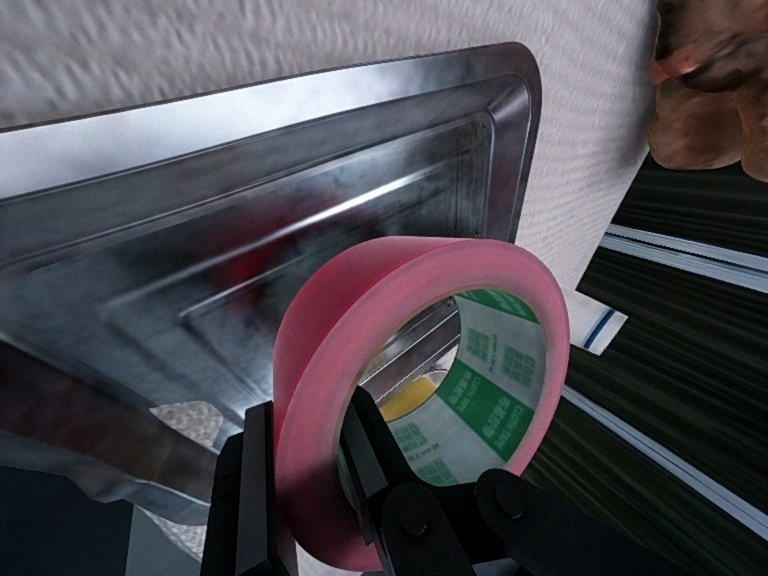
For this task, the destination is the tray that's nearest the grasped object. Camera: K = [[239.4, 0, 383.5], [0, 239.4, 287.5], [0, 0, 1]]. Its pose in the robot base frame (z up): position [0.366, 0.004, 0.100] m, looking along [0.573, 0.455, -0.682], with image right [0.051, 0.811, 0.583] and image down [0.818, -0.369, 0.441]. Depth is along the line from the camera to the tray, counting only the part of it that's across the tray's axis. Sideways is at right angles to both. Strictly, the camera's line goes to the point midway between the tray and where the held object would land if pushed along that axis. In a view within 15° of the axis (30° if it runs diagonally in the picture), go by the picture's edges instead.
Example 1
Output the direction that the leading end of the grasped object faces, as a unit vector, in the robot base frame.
[0.31, 0.14, -0.94]

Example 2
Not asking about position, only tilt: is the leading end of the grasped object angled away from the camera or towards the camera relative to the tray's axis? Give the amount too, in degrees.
away, 20°

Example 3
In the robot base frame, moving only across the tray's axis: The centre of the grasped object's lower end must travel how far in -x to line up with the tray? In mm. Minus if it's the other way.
+4.5

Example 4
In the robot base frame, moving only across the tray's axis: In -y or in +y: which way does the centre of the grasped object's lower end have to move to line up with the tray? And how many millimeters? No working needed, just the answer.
+y, 10.8 mm

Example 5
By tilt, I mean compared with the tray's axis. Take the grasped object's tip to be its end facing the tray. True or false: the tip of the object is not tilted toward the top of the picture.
True

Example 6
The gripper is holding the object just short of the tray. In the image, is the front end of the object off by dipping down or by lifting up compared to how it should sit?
down

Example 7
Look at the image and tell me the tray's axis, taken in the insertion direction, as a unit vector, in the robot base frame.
[0.00, 0.00, -1.00]
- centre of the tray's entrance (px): [381, 304]
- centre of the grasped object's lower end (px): [395, 349]
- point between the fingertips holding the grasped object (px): [304, 427]
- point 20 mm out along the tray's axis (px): [405, 325]
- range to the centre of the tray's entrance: 12.9 cm
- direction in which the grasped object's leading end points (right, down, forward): [-0.42, -0.21, 0.88]
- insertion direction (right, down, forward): [-0.58, -0.44, 0.68]
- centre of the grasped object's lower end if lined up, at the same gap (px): [413, 331]
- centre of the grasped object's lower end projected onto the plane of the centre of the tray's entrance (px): [365, 319]
